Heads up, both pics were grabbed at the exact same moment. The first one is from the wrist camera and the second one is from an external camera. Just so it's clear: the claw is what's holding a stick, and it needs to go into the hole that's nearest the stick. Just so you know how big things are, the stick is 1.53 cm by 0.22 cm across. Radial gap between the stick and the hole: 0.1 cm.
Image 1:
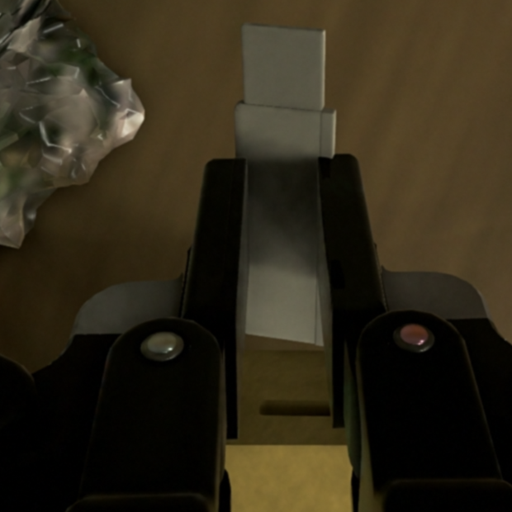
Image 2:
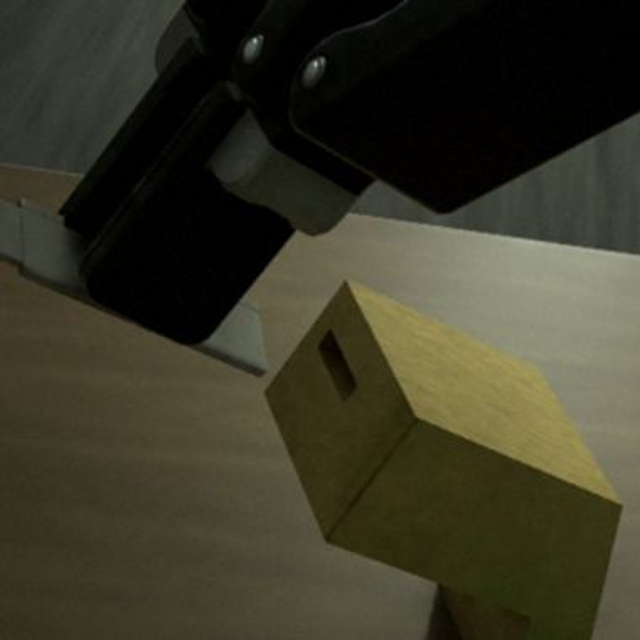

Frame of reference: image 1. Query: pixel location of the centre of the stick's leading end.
[284, 336]
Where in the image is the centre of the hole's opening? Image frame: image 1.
[306, 408]
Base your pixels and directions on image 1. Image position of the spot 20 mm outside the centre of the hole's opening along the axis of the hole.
[309, 322]
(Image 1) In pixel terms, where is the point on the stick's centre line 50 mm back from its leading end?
[284, 65]
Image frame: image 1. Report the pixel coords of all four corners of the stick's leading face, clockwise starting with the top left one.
[244, 326], [328, 339], [325, 347], [240, 334]
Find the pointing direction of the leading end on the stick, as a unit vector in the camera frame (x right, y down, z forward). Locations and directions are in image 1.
[-0.03, 0.86, 0.51]
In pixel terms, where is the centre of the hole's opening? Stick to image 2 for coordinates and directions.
[337, 365]
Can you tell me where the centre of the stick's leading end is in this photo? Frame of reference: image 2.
[260, 341]
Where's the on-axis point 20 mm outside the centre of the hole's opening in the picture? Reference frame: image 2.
[238, 322]
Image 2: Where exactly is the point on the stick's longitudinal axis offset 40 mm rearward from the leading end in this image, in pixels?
[41, 246]
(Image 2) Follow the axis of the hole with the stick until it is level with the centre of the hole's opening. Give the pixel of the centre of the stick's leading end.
[345, 378]
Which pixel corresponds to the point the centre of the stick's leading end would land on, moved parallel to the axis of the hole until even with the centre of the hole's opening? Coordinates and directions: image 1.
[282, 409]
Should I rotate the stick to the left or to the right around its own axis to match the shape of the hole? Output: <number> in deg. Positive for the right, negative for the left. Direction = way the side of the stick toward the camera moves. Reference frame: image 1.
13
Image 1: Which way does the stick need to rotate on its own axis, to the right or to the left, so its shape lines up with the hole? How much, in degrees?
right, 13 degrees
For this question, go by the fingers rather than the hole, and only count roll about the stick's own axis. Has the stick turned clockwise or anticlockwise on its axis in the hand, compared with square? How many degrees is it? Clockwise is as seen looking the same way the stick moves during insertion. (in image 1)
clockwise, 15 degrees
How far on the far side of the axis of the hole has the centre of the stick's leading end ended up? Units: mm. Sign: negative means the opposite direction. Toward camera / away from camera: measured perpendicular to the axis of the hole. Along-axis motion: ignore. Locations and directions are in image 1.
-0.5
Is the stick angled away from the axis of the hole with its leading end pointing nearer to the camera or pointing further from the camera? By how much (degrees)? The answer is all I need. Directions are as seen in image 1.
further, 1 degree
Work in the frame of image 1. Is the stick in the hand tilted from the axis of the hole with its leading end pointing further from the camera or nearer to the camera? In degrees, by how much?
further, 1 degree
